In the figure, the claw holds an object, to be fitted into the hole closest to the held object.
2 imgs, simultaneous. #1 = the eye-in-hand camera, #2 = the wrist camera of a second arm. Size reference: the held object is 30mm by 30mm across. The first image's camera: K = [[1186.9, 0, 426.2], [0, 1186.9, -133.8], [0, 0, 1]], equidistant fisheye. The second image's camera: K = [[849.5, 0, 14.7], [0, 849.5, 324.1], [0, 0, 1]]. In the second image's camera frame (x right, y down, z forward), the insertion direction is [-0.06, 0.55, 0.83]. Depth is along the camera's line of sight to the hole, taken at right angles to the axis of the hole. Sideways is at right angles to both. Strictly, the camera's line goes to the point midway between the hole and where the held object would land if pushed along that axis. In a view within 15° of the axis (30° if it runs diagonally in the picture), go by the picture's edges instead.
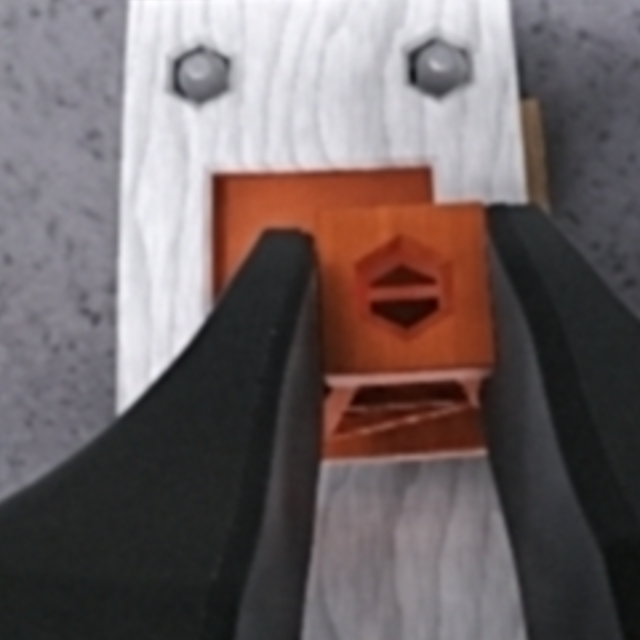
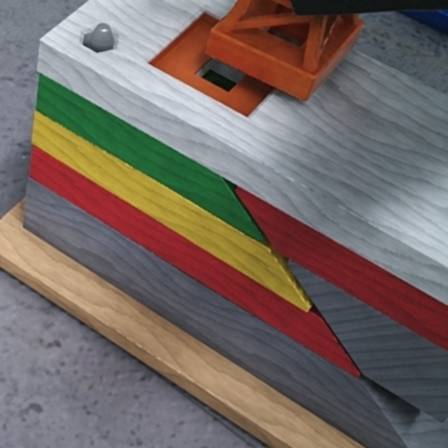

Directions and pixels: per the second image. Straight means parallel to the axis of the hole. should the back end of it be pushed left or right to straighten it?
right

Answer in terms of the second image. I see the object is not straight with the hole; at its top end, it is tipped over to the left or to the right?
It is tipped to the left.

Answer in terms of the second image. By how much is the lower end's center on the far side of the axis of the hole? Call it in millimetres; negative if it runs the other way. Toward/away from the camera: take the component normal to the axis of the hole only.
6.5
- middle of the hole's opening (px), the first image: (324,276)
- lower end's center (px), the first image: (402,346)
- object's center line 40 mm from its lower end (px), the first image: (404,289)
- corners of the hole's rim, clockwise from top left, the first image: (205,166), (437,159), (451,388), (206,395)
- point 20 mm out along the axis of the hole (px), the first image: (315,247)
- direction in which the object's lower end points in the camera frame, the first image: [-0.02, 0.52, 0.85]
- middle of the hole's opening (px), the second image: (226,58)
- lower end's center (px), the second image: (279,50)
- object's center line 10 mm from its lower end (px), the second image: (290,18)
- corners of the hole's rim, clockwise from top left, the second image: (144,60), (206,5), (306,55), (248,116)
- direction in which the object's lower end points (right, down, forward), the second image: [-0.03, 0.57, 0.82]
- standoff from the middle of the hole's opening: 2.0 mm
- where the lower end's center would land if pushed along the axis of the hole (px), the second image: (277,57)
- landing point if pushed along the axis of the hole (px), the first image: (402,348)

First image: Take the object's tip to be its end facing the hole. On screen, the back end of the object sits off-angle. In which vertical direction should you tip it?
Down

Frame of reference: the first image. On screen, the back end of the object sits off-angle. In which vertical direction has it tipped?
Up

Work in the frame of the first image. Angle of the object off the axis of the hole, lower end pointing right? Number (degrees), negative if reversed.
0
